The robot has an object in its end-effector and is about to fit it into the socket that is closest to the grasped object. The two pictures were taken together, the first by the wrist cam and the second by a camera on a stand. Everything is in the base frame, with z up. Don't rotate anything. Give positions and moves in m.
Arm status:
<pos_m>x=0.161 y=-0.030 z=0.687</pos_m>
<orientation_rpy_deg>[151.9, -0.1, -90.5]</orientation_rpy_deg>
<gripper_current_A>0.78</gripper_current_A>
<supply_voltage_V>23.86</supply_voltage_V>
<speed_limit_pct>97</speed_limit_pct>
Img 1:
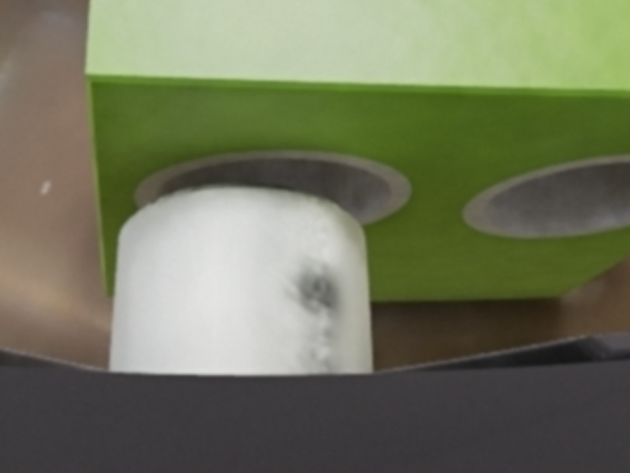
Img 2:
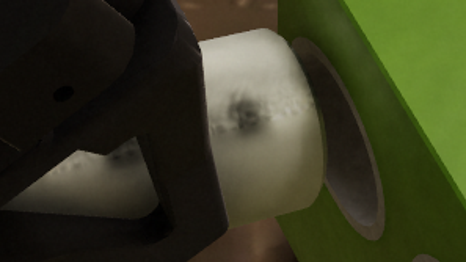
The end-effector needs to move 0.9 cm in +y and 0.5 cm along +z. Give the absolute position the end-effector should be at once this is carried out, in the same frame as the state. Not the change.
x=0.161 y=-0.021 z=0.692
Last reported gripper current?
0.78 A
